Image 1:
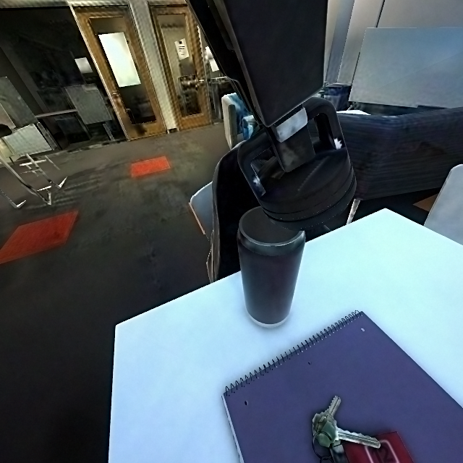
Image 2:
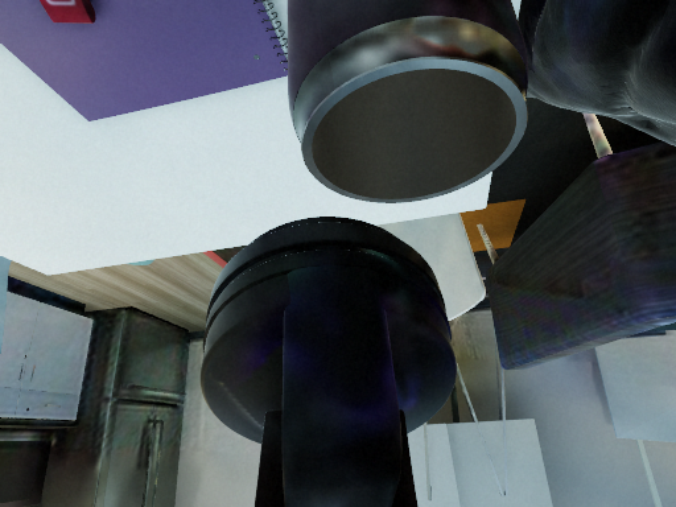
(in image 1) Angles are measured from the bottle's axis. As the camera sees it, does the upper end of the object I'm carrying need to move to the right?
Yes
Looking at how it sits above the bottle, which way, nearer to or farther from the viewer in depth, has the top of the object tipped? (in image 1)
Toward the viewer
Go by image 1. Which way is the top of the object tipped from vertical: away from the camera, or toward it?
toward
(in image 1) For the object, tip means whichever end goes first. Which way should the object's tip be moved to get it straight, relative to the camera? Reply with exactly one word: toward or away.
toward
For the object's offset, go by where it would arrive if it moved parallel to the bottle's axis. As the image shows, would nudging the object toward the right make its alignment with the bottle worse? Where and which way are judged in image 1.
Yes
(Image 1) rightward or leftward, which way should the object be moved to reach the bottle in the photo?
leftward
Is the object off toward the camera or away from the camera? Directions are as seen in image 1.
toward the camera
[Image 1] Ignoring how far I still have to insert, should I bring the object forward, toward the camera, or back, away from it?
I should bring it back.
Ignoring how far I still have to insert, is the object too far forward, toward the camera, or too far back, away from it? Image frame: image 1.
It's too far forward.
